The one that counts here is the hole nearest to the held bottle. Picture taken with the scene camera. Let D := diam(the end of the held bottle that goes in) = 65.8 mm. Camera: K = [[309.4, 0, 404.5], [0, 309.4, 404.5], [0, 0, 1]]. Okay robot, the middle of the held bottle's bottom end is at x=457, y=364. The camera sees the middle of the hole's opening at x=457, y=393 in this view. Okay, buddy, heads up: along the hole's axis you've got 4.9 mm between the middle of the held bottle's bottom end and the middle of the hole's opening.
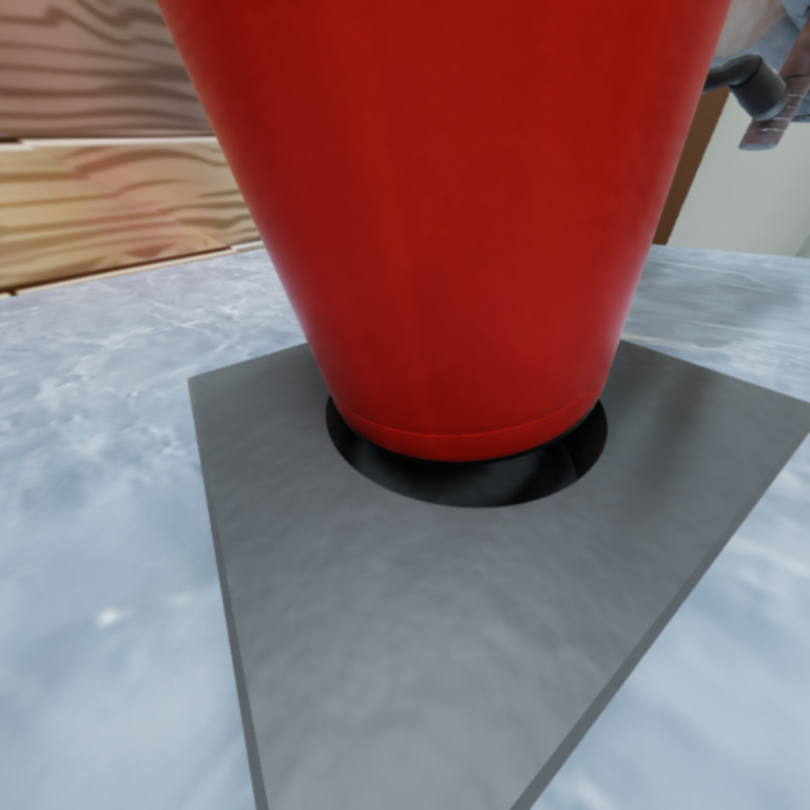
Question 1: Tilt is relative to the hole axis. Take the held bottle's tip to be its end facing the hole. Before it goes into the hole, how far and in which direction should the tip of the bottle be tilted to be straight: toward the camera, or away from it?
6° toward the camera

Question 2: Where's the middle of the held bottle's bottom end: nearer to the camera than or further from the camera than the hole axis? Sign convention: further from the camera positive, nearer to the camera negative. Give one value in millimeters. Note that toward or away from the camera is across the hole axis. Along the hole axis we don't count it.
6.1

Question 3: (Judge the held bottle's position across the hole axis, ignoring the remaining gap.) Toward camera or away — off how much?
6.1 mm away from the camera.

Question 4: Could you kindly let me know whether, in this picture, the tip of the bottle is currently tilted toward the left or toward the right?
The tip is tilted toward the right.

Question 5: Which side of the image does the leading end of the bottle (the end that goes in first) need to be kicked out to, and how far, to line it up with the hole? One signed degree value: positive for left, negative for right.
6°

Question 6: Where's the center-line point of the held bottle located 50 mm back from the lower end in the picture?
x=437, y=101

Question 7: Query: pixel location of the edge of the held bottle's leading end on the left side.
x=342, y=370

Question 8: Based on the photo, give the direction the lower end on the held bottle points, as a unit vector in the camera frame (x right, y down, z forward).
[0.17, 0.73, 0.66]

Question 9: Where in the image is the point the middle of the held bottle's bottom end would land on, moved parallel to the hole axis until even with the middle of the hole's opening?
x=456, y=380

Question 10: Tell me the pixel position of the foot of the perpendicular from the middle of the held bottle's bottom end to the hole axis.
x=459, y=377
